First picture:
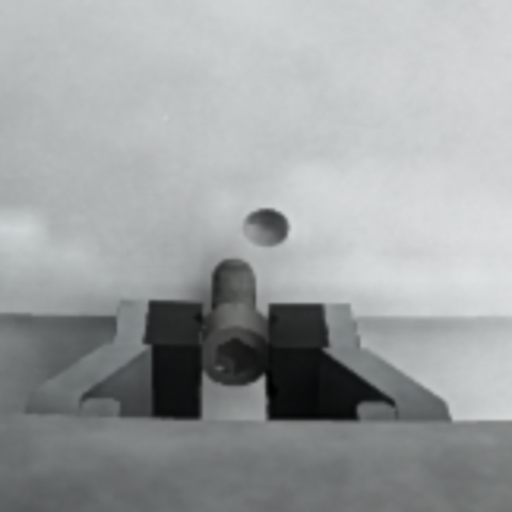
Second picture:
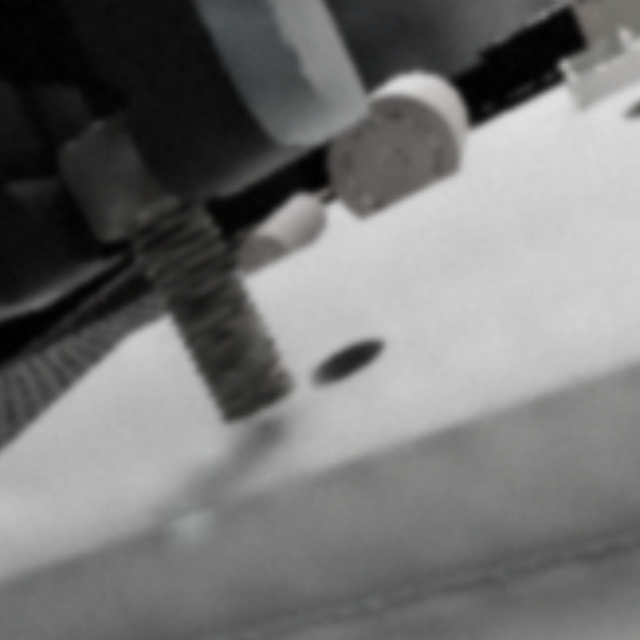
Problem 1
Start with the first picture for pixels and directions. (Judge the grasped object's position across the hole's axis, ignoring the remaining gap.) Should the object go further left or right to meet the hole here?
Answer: right
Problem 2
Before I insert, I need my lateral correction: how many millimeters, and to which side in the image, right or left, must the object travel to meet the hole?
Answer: 7 mm, right
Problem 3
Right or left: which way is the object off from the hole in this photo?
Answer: It's off to the left.
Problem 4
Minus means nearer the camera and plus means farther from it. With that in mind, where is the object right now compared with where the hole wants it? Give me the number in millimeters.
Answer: +9 mm
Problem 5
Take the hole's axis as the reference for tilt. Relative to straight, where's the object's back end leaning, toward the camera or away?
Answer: It's leaning toward the camera.
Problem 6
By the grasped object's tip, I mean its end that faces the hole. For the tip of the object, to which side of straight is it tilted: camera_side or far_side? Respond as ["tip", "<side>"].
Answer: ["tip", "far_side"]
